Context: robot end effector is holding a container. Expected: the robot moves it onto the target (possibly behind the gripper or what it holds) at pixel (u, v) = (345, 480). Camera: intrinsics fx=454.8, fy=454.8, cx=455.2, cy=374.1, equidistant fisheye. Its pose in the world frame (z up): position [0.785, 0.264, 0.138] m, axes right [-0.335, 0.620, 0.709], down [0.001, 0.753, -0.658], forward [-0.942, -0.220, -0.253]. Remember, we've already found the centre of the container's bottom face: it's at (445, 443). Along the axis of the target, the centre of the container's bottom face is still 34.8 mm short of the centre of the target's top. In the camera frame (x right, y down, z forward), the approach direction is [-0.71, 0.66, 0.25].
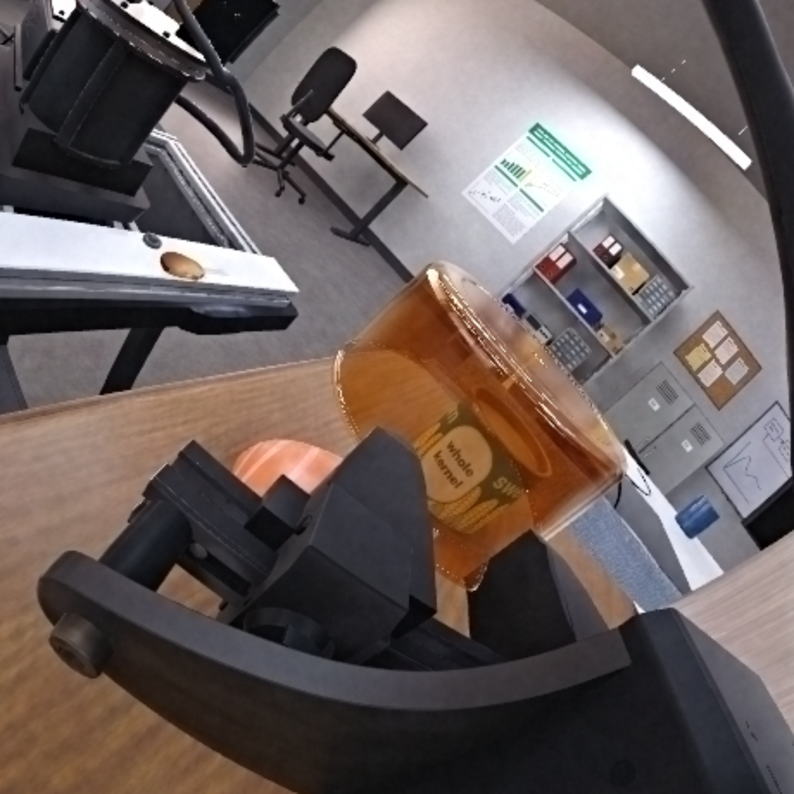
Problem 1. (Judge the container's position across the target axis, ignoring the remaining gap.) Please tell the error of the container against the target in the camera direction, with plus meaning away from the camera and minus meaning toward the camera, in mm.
+2.0 mm
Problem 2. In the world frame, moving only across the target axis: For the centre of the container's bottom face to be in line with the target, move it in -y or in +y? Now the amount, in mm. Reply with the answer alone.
11.6 mm -y
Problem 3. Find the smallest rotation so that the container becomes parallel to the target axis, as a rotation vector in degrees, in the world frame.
[0, -2, 0]
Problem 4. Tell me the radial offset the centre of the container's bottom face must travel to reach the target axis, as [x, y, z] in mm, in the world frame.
[4.0, -11.6, 0.0]
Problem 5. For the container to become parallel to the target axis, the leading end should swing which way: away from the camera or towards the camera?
Towards
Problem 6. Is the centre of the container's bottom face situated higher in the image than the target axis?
No
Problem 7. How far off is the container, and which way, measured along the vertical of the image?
12.1 mm toward the bottom
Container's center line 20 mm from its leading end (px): (493, 401)
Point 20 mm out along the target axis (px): (384, 444)
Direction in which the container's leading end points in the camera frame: [-0.70, 0.66, 0.28]
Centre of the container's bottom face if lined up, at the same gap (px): (416, 415)
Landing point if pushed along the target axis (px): (371, 506)
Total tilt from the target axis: 2 deg
